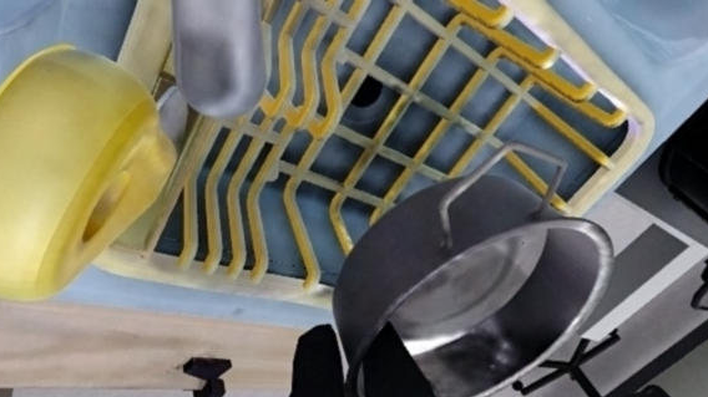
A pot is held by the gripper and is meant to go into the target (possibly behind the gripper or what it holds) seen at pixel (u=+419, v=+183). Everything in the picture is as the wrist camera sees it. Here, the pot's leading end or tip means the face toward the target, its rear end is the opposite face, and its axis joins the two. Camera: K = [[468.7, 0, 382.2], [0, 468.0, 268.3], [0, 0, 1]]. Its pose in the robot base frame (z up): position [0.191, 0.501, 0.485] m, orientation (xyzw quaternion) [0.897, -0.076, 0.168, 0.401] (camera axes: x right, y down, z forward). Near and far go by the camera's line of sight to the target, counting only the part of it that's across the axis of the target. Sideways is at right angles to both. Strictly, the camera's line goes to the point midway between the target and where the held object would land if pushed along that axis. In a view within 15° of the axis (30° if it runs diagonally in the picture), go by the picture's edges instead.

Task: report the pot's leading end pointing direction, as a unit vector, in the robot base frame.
[-0.04, -0.01, -1.00]

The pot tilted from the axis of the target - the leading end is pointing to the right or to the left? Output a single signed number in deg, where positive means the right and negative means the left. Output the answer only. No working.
-3

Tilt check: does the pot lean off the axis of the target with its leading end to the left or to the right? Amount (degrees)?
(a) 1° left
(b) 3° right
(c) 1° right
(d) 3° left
d

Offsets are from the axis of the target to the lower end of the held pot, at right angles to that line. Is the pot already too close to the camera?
No

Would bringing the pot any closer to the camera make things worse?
No

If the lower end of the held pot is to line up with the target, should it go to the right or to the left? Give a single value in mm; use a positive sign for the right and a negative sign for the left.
11.2

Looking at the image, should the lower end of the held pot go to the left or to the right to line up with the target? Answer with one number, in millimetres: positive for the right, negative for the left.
11.2

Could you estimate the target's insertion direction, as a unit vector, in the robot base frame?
[0.00, 0.00, -1.00]

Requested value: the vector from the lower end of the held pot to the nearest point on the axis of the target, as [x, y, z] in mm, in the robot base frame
[-1.6, 27.3, 0.0]

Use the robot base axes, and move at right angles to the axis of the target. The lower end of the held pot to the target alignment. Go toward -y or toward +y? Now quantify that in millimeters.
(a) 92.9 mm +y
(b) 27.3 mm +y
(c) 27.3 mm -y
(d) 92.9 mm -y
b

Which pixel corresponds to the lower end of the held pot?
(436, 266)

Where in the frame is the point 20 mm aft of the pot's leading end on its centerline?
(464, 305)

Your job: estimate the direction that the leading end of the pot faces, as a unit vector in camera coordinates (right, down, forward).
[-0.40, -0.68, 0.62]

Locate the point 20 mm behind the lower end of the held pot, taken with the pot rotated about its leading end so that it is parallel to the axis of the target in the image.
(461, 306)

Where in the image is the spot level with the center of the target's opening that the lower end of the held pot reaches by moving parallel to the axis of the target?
(419, 238)
